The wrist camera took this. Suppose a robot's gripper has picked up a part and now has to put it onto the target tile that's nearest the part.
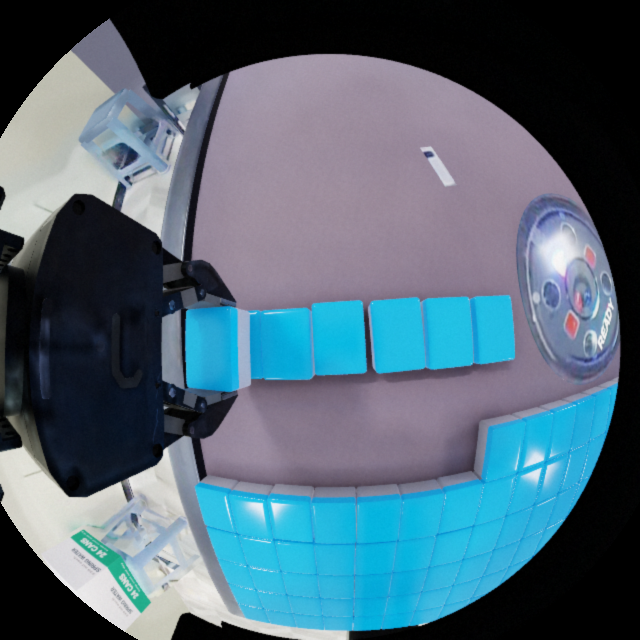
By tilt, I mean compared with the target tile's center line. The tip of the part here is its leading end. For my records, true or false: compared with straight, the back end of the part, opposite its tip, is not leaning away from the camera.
False

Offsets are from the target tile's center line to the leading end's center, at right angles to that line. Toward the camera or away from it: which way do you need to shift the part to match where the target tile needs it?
Toward

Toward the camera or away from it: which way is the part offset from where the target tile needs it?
Away

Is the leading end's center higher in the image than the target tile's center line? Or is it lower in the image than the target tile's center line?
lower

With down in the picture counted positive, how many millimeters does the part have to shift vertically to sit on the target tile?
-2 mm

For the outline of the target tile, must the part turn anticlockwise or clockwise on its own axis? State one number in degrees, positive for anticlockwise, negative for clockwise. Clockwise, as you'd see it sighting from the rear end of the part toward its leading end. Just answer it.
0.5
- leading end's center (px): [228, 348]
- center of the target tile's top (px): [238, 345]
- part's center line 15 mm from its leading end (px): [216, 348]
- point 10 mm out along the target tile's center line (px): [232, 345]
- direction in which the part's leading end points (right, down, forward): [0.19, 0.09, 0.98]
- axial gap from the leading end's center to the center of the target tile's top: 0.013 m
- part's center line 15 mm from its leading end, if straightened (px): [217, 349]
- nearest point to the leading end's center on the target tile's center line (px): [230, 345]
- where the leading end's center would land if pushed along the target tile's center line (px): [235, 348]
